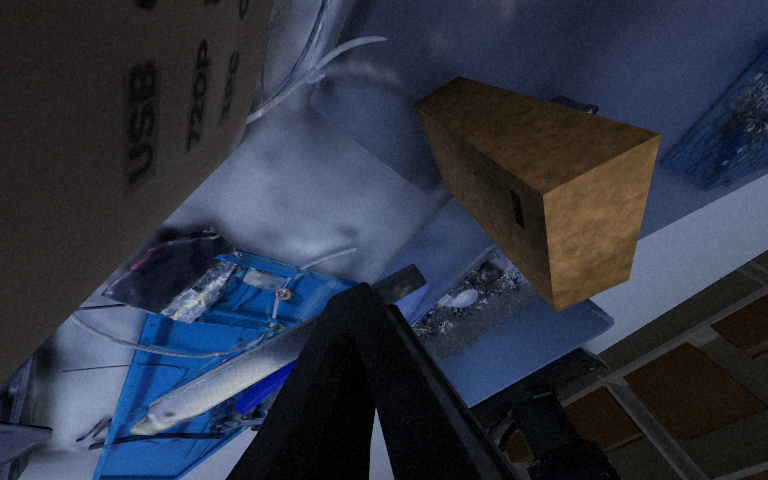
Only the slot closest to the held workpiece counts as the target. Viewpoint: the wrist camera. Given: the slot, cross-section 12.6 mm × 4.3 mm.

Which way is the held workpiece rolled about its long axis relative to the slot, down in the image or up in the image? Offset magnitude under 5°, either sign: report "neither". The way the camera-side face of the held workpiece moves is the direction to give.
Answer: neither
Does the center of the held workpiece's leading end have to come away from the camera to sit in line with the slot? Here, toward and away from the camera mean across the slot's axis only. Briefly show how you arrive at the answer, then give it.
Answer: Leading end at (421,273), slot at (517,210)
Gap along the axis ≈ 30.6 mm
Pushed straight in, it lands at (519,223)
Its miss has a component of 5.1 px away from the camera
Scale that way ≈ 1.27 px/mm
Offset = 5.1 / 1.27 = 4.0 mm
Answer: No
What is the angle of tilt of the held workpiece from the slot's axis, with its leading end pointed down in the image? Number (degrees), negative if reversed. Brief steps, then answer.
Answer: Leading end at (421,273)
50 mm back along its center line: (284,348)
If it were straight, that would be at (281,344)
The difference has a component of 4.9 px down in the image
At about 3.2 px/mm, that's 4.9 / 3.2 = 1.5 mm
Its back end leans asin(1.5 / 50) = 2° that way, so its leading end points up in the image
Answer: -2
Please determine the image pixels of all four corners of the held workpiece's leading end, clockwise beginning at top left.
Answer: (413,261), (426,279), (428,284), (415,266)
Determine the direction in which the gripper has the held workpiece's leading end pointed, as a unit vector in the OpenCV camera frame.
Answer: [0.86, -0.50, -0.14]
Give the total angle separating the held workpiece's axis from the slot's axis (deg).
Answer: 2°
